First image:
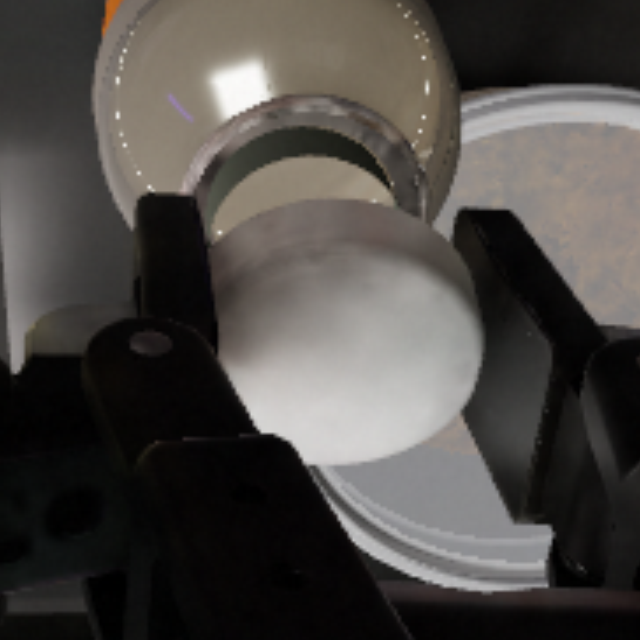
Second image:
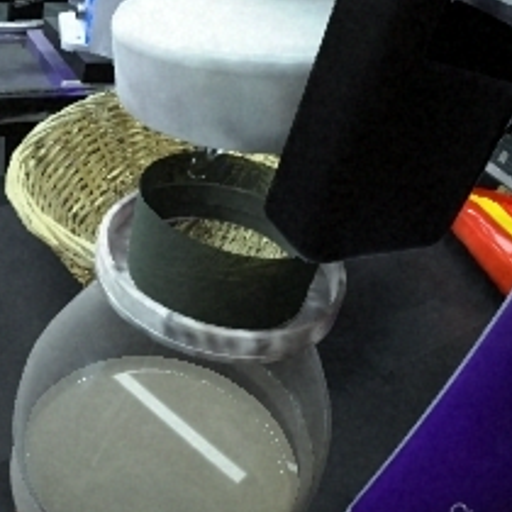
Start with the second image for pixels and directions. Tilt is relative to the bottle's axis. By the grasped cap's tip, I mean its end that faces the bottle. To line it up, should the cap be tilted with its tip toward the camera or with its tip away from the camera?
Tilt it 10° with its tip toward the camera.
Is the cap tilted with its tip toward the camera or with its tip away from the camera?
It's tilted 10° with its tip away from the camera.
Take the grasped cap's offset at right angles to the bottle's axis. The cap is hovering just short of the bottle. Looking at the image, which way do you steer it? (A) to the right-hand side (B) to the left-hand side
A
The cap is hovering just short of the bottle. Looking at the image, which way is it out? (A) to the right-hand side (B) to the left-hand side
B
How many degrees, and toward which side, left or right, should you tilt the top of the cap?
12 degrees, right
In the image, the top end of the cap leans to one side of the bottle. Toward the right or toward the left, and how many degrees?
Toward the left, 12°
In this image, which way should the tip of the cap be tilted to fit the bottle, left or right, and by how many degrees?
Left, 12 degrees
